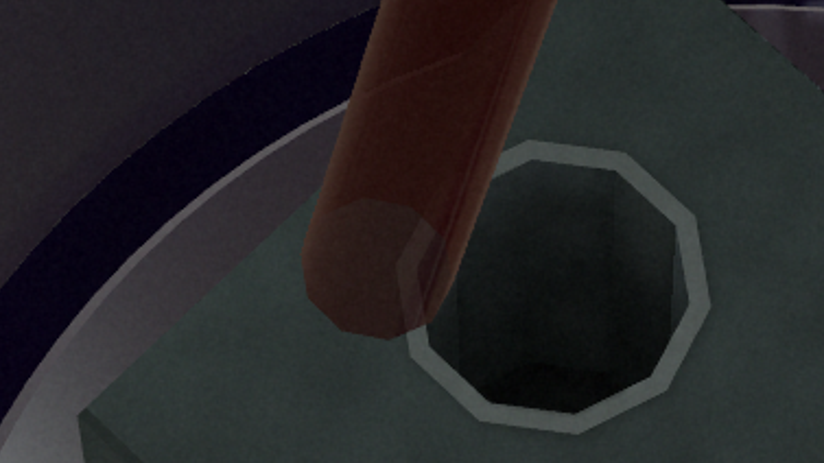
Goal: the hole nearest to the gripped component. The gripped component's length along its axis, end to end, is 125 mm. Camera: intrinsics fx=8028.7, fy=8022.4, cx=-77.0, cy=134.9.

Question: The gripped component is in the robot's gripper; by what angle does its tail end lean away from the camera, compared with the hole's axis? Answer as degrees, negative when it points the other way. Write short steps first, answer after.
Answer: Bottom at (376, 268)
20 mm back along its center line: (455, 39)
If it were straight, that would be at (367, 63)
The difference has a component of 25.2 px farther from the camera
At about 27.56 px/mm, that's 25.2 / 27.56 = 0.9 mm
Its tail end leans asin(0.9 / 20) = 3° that way, so its bottom points closer to the camera
Final answer: +3
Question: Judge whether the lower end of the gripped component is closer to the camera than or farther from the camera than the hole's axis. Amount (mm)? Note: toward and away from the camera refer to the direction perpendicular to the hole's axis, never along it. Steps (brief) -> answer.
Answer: Bottom at (376, 268), hole at (552, 286)
Gap along the axis ≈ 1.8 mm
Pushed straight in, it lands at (377, 286)
Its miss has a component of 2.3 px farther from the camera
Scale that way ≈ 25.96 px/mm
Offset = 2.3 / 25.96 = 0.1 mm
Final answer: farther, 0.1 mm
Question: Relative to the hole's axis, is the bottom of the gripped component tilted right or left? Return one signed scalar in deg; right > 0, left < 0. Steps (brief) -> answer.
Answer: Bottom at (376, 268)
20 mm back along its center line: (455, 39)
If it were straight, that would be at (367, 63)
The difference has a component of 88.4 px right
At about 29.75 px/mm, that's 88.4 / 29.75 = 3.0 mm
Its tail end leans asin(3.0 / 20) = 9° that way, so its bottom points left
Final answer: -9
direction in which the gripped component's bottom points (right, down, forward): [-0.08, 0.40, 0.91]
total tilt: 9°
